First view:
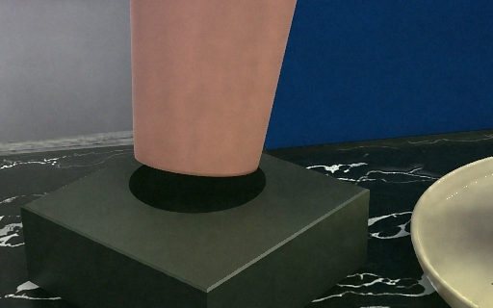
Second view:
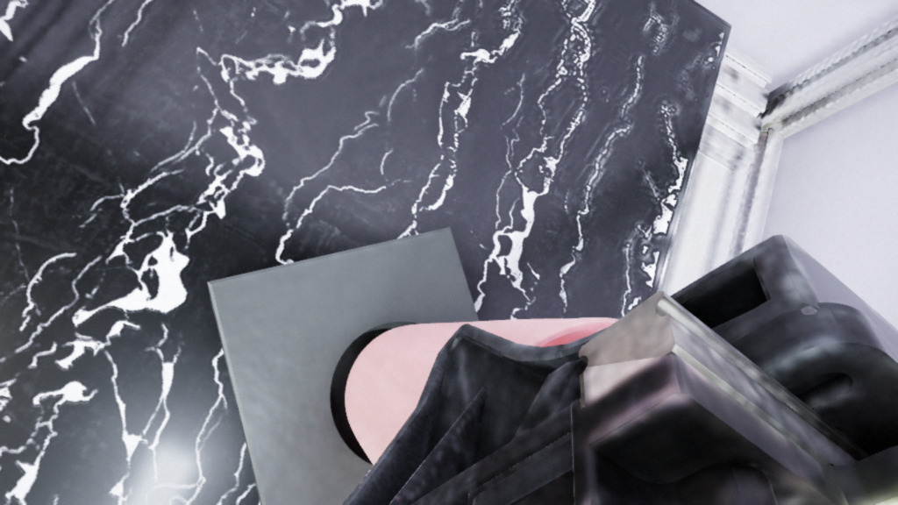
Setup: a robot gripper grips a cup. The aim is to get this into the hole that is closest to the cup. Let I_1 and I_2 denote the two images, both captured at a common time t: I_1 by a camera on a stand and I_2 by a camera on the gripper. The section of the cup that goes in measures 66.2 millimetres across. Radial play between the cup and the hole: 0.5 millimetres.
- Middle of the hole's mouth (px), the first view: [197, 180]
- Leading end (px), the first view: [196, 162]
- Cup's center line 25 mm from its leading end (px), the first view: [201, 112]
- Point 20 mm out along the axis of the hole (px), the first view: [196, 143]
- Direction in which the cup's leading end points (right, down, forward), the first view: [-0.11, 0.97, 0.21]
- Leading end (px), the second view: [409, 392]
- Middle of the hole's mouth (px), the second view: [403, 394]
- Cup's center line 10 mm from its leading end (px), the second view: [418, 396]
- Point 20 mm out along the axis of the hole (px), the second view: [415, 392]
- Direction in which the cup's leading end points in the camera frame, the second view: [-0.43, 0.01, 0.90]
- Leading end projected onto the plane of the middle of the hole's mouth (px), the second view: [403, 392]
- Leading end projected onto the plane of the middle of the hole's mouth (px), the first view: [196, 180]
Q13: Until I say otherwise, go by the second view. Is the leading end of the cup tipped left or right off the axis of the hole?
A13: Left
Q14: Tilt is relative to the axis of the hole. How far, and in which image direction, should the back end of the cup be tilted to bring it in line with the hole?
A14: 7.3° to the left
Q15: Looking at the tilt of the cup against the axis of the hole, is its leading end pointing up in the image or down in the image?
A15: Up
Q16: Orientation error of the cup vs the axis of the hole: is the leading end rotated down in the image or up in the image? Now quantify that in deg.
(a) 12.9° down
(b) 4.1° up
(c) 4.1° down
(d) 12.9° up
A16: d
